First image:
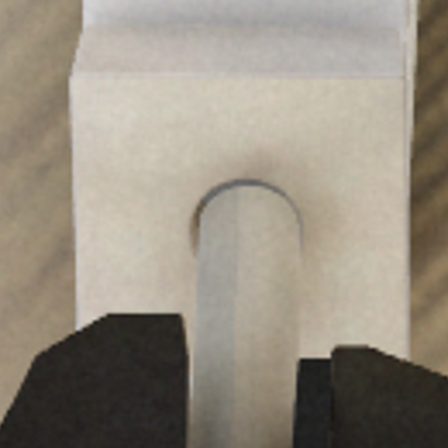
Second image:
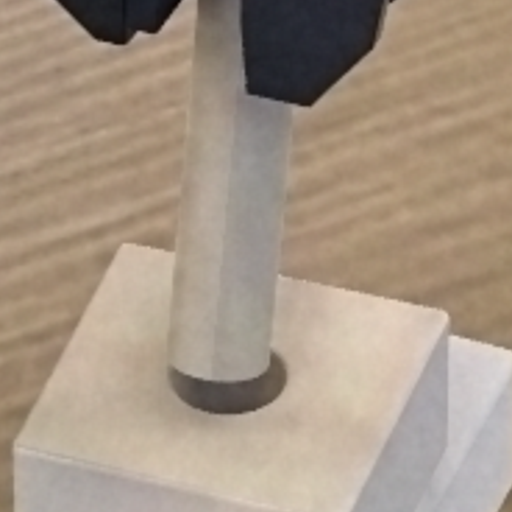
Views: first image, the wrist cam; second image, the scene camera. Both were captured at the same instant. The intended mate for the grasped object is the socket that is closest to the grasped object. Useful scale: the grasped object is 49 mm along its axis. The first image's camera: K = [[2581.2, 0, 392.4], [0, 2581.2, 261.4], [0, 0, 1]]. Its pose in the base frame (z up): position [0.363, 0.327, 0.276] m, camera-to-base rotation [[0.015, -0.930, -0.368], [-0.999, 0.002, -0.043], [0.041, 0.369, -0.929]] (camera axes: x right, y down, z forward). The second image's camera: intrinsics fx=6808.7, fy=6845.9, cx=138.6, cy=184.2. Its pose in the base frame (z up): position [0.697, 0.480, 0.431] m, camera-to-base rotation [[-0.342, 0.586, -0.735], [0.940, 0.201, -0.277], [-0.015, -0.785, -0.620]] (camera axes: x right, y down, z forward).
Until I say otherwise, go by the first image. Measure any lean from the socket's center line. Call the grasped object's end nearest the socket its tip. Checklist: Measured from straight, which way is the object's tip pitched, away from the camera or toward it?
The tip is pitched 15° toward the camera.
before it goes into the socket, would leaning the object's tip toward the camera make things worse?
yes
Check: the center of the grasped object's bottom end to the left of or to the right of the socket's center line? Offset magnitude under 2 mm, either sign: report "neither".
neither
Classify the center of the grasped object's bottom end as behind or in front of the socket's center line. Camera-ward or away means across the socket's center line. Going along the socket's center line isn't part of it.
in front
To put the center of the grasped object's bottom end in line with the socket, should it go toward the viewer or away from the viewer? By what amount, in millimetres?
away, 2 mm
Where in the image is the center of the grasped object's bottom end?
[249, 226]
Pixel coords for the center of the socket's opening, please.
[245, 231]
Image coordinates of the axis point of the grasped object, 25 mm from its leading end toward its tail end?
[244, 408]
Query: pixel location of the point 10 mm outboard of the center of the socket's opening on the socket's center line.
[244, 273]
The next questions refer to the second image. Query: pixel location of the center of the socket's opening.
[228, 374]
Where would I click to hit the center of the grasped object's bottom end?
[217, 359]
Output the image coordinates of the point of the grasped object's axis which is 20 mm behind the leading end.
[237, 141]
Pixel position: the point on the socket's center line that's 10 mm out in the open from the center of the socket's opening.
[227, 282]
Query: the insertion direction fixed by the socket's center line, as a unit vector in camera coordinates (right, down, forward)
[0.01, 0.78, 0.62]
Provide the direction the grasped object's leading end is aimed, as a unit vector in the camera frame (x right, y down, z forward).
[-0.08, 0.91, 0.41]
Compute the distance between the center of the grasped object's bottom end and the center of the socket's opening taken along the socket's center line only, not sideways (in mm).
3 mm
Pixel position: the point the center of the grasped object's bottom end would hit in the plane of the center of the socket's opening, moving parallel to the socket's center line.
[218, 385]
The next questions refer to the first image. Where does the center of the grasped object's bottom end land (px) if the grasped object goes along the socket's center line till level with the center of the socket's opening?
[249, 214]
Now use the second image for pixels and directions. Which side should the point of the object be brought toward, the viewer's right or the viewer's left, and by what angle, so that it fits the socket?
The viewer's right, 5°
